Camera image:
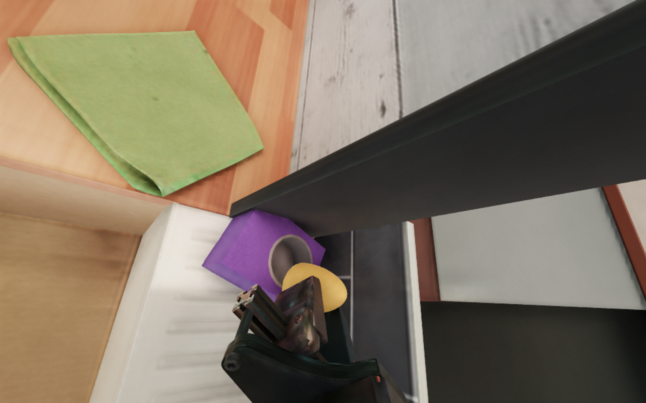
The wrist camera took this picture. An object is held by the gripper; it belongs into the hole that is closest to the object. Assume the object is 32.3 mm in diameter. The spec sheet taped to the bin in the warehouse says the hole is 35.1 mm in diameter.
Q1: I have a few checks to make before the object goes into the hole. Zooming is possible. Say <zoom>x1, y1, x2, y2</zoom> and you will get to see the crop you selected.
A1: <zoom>220, 220, 370, 370</zoom>
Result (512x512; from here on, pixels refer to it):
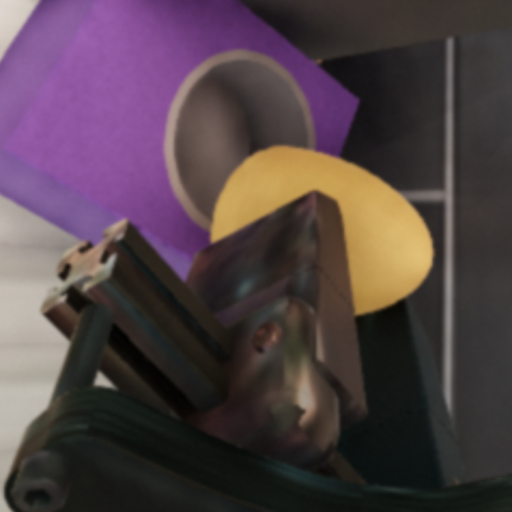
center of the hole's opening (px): [245, 142]
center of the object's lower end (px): [276, 225]
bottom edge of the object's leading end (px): [271, 308]
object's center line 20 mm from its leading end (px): [338, 239]
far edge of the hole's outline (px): [308, 143]
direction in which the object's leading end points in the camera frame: [-0.66, 0.13, 0.74]
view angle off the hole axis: 36.9°
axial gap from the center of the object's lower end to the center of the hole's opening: 0.34 cm
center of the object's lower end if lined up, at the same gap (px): [255, 141]
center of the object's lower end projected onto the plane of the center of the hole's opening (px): [266, 225]
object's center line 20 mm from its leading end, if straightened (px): [341, 227]

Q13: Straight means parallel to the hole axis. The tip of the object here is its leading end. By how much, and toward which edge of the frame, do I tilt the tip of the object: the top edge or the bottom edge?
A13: 5.8° toward the bottom edge

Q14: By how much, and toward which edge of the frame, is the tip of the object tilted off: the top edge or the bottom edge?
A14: 5.8° toward the top edge

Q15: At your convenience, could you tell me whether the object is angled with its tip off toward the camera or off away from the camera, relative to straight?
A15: Away

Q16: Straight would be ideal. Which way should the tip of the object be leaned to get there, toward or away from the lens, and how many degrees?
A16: Toward the lens, 2.3°

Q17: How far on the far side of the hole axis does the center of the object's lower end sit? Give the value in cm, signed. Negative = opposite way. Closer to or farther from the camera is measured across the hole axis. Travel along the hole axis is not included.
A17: 0.56
